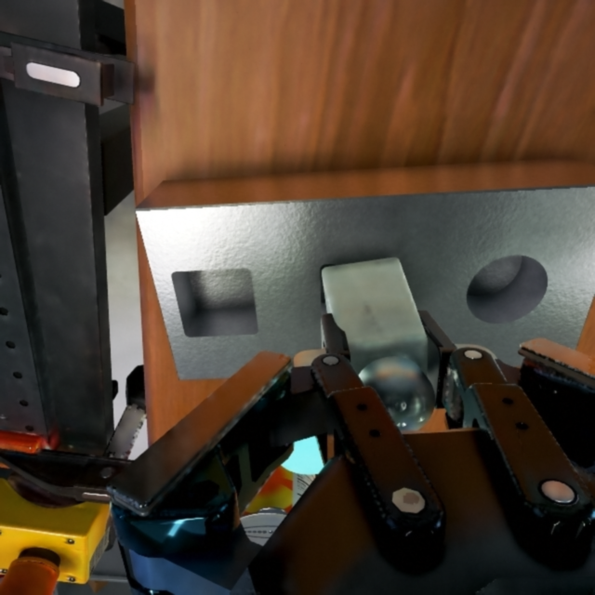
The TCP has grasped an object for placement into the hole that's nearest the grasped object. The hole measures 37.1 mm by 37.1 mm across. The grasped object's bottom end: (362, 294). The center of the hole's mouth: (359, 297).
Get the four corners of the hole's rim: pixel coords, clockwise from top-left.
(319, 264), (402, 260), (396, 328), (321, 331)
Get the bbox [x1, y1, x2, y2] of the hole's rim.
[319, 260, 402, 331]
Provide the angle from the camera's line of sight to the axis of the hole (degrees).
32°
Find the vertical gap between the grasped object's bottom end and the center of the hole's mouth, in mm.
3 mm
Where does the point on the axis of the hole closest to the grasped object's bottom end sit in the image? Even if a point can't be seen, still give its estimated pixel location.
(360, 300)
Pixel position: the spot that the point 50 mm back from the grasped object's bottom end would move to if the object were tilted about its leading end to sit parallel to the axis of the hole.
(380, 363)
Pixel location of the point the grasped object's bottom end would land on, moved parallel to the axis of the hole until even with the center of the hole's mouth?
(361, 291)
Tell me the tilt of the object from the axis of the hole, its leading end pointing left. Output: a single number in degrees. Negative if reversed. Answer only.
1
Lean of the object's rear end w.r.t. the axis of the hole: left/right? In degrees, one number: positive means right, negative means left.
1
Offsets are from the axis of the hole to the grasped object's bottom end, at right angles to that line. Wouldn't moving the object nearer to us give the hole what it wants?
No
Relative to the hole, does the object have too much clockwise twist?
No.
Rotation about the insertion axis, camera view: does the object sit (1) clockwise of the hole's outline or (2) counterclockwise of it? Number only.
2
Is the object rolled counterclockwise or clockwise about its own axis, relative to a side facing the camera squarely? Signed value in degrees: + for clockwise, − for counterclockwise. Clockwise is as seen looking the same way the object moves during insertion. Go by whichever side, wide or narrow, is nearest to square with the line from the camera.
10
